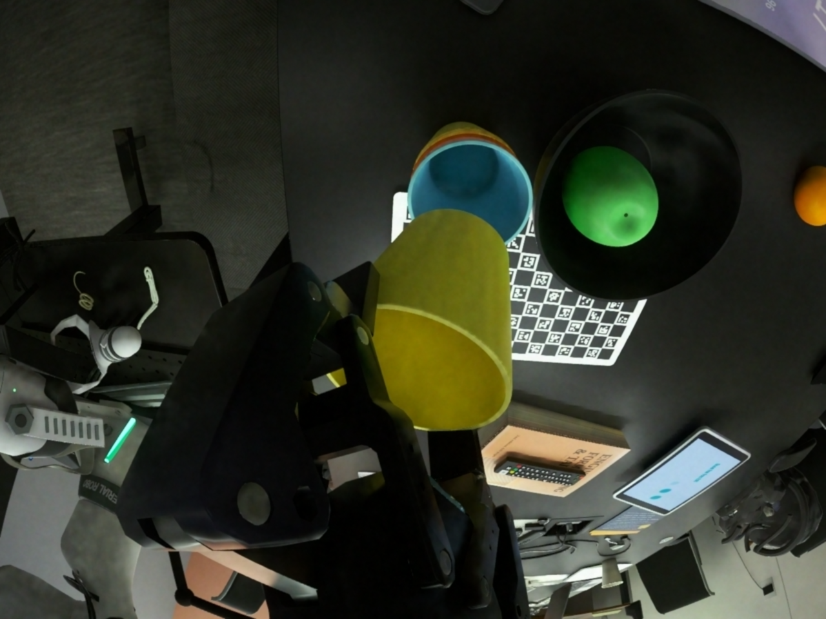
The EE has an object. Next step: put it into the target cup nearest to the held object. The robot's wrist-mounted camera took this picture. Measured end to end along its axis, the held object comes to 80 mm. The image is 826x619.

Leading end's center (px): (453,255)
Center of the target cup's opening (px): (470,201)
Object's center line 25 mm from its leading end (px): (442,286)
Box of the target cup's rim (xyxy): [410, 144, 528, 252]
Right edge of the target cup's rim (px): (529,196)
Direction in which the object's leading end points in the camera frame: [0.29, -0.68, 0.68]
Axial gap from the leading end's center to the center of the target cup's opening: 47.6 mm
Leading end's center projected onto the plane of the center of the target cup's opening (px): (451,217)
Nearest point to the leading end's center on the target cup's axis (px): (477,237)
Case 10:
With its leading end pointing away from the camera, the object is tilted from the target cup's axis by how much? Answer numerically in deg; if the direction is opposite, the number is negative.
-4
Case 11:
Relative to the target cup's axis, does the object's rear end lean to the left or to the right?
Left
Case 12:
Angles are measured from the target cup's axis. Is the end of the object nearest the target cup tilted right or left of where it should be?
right
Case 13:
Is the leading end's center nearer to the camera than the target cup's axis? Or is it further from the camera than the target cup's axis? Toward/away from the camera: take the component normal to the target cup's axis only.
Further
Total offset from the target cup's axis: 16.1 mm
